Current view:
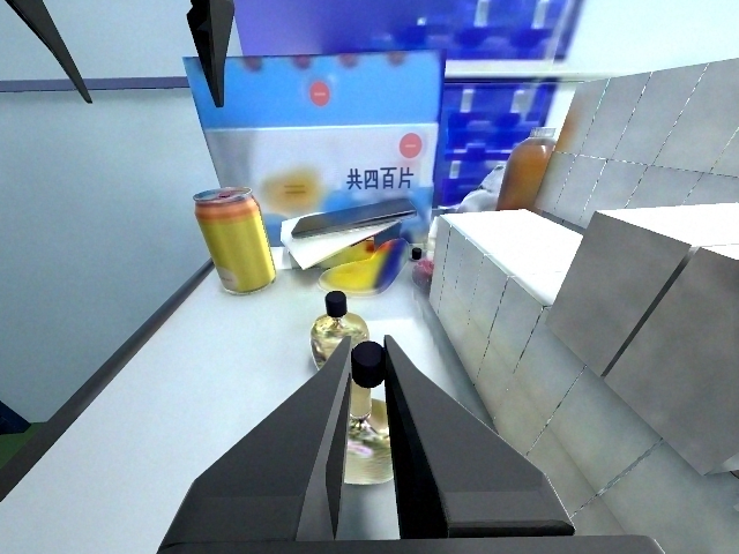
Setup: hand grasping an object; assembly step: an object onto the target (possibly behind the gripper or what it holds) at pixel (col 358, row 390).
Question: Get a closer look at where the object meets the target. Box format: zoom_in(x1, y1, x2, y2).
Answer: zoom_in(290, 320, 410, 440)
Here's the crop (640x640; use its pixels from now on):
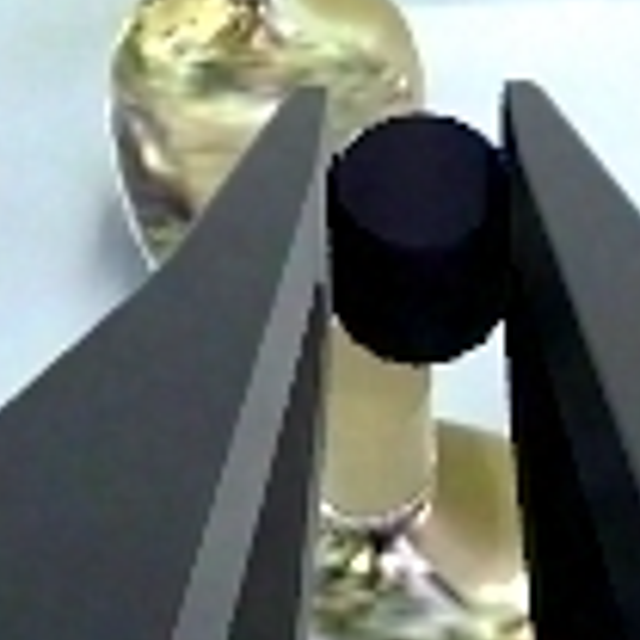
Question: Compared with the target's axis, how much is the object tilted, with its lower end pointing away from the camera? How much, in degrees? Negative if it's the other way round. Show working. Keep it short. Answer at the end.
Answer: Lower end at (419, 288)
10 mm back along its center line: (419, 209)
If it were straight, that would be at (416, 206)
The difference has a component of 2.6 px closer to the camera
At about 9.98 px/mm, that's 2.6 / 9.98 = 0.3 mm
Its back end leans asin(0.3 / 10) = 2° that way, so its lower end points farther from the camera
=> 2
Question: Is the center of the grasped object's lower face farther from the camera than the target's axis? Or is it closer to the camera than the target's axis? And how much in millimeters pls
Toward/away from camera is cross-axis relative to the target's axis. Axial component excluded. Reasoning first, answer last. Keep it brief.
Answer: Lower end at (419, 288), target at (364, 375)
Gap along the axis ≈ 8.8 mm
Pushed straight on, it lands at (422, 354)
Its miss has a component of 16.8 px farther from the camera
Scale that way ≈ 10.32 px/mm
Offset = 16.8 / 10.32 = 1.6 mm
=> farther, 1.6 mm
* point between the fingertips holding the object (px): (416, 137)
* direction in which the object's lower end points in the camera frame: [0.00, 0.84, 0.55]
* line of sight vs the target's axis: 35°
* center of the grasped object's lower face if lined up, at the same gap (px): (359, 309)
